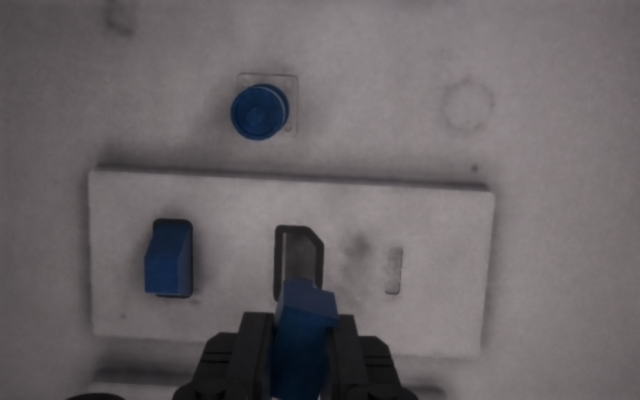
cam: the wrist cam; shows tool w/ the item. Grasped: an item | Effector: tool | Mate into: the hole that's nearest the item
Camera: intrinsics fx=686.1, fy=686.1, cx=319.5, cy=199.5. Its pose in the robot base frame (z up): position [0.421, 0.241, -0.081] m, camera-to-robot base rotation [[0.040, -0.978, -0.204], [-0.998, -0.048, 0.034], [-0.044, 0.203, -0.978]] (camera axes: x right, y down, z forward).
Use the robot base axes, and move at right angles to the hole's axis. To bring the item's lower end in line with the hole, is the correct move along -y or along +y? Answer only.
+y
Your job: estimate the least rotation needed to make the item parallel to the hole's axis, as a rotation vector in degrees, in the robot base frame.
[-4, 0, 0]
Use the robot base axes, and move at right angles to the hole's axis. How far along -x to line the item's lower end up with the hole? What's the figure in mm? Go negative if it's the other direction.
-4
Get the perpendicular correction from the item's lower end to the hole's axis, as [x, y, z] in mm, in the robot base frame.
[3.5, 2.3, 0.0]
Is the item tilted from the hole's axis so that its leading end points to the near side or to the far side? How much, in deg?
far side, 1°
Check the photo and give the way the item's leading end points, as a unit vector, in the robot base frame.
[-0.01, 0.07, -1.00]
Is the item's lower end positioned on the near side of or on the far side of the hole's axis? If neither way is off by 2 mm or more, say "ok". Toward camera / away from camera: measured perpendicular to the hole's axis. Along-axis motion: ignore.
far side
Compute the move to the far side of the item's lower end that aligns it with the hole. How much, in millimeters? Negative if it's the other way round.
-3
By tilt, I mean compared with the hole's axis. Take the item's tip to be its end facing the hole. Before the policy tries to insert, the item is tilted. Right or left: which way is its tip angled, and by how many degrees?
Left, 4 degrees
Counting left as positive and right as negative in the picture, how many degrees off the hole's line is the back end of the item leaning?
-4°
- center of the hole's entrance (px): [298, 265]
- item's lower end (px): [298, 311]
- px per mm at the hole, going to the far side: 3.3
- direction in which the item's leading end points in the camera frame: [-0.02, -0.20, 0.98]
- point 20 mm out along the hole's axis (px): [293, 287]
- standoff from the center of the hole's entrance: 28 mm
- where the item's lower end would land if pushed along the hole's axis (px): [305, 277]
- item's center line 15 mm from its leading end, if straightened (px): [294, 334]
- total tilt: 4°
